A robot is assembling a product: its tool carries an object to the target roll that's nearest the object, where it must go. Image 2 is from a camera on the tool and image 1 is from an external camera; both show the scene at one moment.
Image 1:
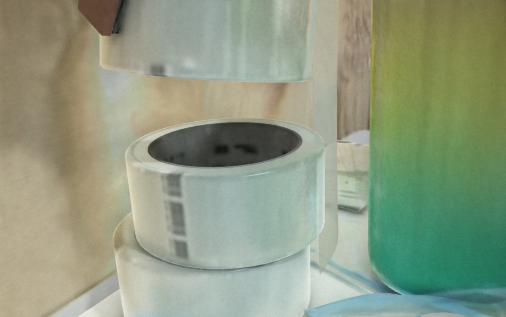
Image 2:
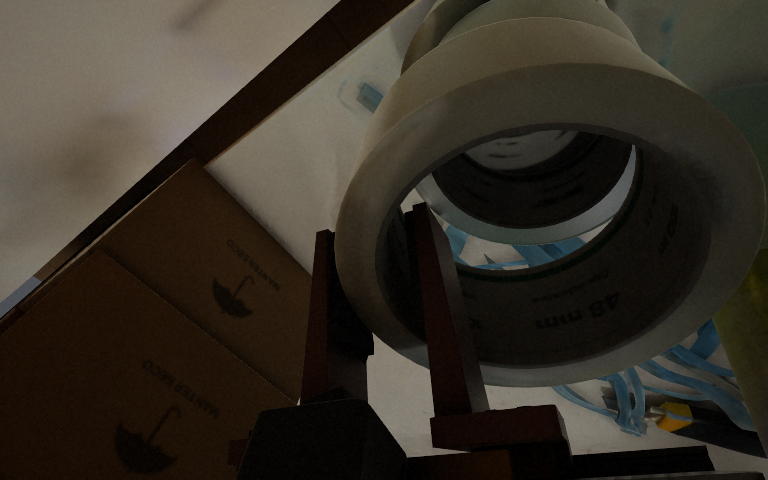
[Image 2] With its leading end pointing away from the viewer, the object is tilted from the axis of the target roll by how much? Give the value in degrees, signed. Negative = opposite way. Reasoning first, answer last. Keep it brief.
Leading end at [510, 184]
30 mm back along its center line: [521, 235]
If it were straight, that would be at [506, 239]
The difference has a component of 3.4 px toward the viewer
At about 2.56 px/mm, that's 3.4 / 2.56 = 1.3 mm
Its tail end leans asin(1.3 / 30) = 2° that way, so its leading end points away from the viewer
So: 2
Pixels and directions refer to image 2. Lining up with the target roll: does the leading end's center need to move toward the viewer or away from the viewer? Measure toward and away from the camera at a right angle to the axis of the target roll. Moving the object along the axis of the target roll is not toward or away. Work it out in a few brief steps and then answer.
Image 2: leading end at [510, 184], target roll at [522, 153]
Image 1: leading end at [207, 72], target roll at [225, 142]
Let g be the gap along the axis, d the offset away from image 2's camera, and s the offset to the right in image 2
s ≈ -3.9 mm
In image 2 it looks 10.7 mm out along the axis: 0.49 g + 0.87 d + 0.02 s = 10.7
In image 1 it looks 36.6 mm out along the axis: 0.96 g - 0.26 d + 0.12 s = 36.6
Solving: g = 36.4 mm, d = -8.1 mm
So: away
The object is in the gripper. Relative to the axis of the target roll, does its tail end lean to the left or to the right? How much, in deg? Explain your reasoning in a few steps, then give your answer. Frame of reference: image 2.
Leading end at [510, 184]
30 mm back along its center line: [521, 235]
If it were straight, that would be at [506, 239]
The difference has a component of 15.6 px to the right
At about 3.48 px/mm, that's 15.6 / 3.48 = 4.5 mm
Its tail end leans asin(4.5 / 30) = 9° that way, so its leading end points to the left
So: right, 9 degrees
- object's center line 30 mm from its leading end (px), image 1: [210, 12]
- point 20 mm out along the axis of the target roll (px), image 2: [521, 179]
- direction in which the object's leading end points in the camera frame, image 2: [0.11, -0.61, 0.79]
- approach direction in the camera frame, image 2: [0.25, -0.64, 0.72]
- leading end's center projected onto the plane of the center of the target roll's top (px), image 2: [513, 135]
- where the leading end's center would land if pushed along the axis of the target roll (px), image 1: [212, 139]
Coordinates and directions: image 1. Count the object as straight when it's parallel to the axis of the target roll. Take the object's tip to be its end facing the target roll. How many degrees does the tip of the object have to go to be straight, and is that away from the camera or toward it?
6°, away from the camera
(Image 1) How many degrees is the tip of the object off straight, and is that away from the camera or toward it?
6°, toward the camera
